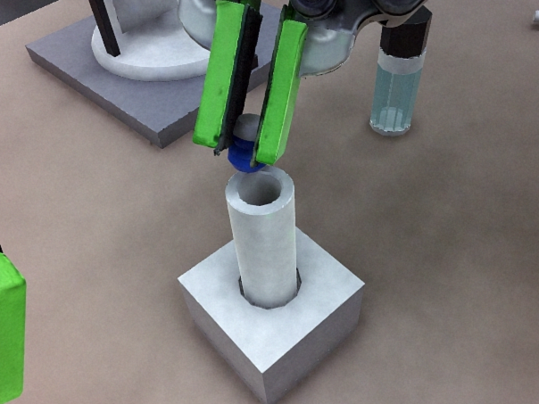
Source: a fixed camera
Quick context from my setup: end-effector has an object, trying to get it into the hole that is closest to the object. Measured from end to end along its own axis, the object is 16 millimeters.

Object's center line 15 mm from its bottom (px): (252, 122)
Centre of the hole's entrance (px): (259, 188)
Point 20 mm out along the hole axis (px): (254, 139)
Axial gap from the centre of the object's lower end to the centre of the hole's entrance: 2.2 mm
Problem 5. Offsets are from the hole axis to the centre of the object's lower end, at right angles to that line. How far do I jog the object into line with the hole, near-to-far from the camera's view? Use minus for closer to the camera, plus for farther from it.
-8.7 mm
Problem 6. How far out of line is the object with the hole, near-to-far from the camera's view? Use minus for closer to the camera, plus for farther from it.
+8.7 mm
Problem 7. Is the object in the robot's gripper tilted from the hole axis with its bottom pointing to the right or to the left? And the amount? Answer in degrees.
Left, 13 deg
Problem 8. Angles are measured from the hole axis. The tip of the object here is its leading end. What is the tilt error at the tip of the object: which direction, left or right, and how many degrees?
Left, 13°
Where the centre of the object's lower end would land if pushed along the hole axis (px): (247, 170)
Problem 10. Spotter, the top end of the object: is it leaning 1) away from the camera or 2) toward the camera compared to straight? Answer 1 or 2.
1
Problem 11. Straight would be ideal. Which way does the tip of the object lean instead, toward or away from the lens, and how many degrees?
Toward the lens, 14°
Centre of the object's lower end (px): (246, 165)
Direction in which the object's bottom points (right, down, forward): [-0.16, 0.81, 0.56]
